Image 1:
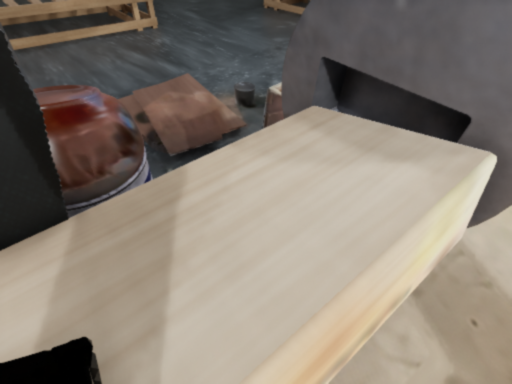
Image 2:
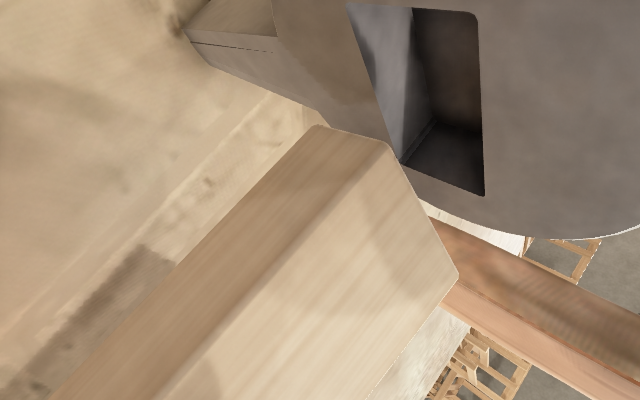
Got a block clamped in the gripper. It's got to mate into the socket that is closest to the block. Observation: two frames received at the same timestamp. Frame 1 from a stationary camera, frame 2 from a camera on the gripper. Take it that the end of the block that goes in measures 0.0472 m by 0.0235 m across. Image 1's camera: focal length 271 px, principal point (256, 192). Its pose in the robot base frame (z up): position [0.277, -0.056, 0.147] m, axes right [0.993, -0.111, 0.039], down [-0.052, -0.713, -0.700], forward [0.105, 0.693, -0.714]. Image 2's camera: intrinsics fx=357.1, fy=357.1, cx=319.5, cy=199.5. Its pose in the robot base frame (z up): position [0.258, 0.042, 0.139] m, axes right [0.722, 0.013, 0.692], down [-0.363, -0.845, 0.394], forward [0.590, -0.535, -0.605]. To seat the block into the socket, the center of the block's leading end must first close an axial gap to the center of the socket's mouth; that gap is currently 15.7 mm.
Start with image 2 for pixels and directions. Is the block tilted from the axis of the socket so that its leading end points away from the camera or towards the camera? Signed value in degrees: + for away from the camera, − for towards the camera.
-1

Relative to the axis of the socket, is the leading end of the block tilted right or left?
right

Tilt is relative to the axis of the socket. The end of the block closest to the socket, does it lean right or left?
It leans right.

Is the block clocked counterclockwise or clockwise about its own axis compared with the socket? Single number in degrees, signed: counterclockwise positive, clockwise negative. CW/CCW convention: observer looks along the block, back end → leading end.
13

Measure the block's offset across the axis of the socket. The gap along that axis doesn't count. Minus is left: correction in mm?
-6.3 mm

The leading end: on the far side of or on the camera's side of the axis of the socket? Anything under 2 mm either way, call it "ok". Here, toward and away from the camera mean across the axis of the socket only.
far side

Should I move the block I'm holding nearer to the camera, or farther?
I should move it nearer.
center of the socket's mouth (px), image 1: (370, 120)
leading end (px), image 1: (379, 162)
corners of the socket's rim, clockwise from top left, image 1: (321, 55), (474, 117), (423, 190), (308, 121)
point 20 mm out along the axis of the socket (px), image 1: (330, 141)
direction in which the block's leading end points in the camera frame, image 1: [0.79, -0.46, 0.41]
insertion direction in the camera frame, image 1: [0.78, -0.43, 0.46]
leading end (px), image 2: (393, 203)
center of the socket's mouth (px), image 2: (424, 114)
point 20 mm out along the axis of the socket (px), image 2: (369, 185)
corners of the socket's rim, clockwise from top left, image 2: (343, 1), (477, 12), (485, 198), (399, 163)
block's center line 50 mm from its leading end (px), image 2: (242, 379)
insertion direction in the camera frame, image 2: [0.62, -0.76, 0.21]
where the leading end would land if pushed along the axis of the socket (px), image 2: (430, 153)
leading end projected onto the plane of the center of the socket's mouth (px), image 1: (408, 142)
